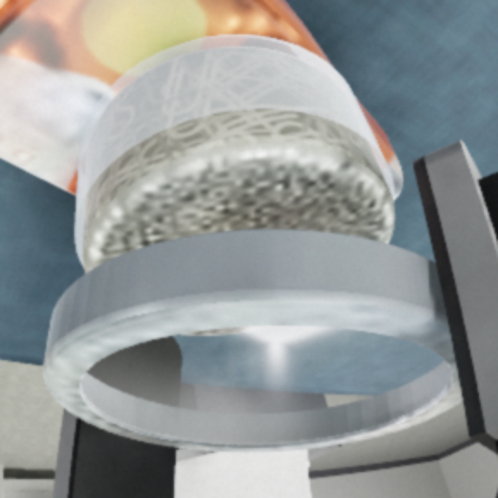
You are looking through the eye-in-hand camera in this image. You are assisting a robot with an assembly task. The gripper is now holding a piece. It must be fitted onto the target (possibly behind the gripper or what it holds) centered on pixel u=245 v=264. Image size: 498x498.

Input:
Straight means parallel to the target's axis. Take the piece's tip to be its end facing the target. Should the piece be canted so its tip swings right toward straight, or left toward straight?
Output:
Left
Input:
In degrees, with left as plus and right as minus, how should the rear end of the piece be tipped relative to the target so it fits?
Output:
-10°
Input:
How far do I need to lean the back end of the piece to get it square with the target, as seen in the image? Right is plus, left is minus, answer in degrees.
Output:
10°
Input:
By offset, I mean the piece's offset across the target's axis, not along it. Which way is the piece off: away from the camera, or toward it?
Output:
toward
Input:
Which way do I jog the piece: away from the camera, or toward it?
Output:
away
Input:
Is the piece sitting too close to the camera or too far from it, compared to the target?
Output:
Too close
